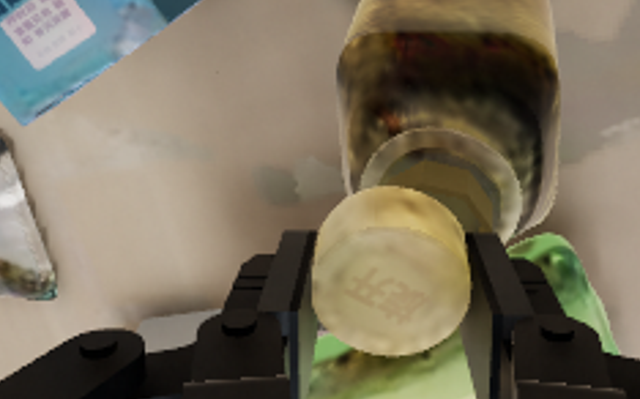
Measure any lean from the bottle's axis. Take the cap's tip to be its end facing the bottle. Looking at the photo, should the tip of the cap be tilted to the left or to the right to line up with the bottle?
To the right.
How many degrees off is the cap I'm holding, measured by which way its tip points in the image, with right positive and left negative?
-9°
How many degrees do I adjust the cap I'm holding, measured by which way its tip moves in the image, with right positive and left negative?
9°
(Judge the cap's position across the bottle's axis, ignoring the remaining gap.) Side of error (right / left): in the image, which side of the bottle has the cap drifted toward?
Left
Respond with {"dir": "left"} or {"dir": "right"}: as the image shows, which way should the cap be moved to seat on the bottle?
{"dir": "right"}
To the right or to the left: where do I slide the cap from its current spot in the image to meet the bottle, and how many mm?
To the right, 7.8 mm
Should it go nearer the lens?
Yes
